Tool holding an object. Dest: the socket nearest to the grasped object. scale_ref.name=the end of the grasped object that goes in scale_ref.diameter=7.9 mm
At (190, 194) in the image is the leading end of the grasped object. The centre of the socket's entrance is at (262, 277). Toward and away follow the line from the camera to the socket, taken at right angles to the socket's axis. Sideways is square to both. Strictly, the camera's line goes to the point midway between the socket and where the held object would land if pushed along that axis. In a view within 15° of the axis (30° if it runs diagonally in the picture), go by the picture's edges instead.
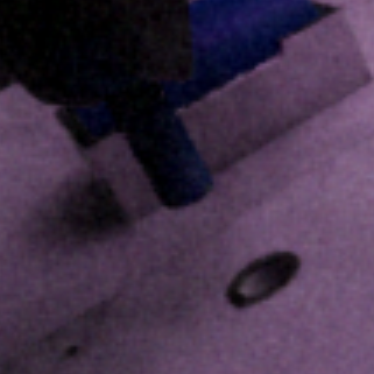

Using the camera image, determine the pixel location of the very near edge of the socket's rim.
(270, 289)
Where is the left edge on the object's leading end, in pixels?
(164, 208)
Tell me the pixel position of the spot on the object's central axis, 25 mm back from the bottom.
(104, 42)
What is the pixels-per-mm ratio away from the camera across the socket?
3.1
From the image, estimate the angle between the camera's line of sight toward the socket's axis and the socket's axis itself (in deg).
61°
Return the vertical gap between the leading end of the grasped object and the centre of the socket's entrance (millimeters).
18.9 mm
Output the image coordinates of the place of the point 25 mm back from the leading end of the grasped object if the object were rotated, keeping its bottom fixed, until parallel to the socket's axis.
(100, 44)
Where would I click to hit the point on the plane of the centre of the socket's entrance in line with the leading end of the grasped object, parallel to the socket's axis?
(247, 291)
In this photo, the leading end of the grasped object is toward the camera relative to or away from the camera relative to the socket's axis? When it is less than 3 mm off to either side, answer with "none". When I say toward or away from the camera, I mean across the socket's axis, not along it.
none
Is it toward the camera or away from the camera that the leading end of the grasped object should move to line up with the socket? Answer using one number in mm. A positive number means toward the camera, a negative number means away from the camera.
-1.5
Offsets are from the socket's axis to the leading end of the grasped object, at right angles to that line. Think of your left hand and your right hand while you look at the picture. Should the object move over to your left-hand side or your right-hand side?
It should move over to the right-hand side.
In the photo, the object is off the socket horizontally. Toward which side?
The left side
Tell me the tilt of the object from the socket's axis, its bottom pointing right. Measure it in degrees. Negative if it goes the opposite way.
-1
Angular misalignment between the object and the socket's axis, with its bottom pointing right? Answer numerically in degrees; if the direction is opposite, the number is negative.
-1
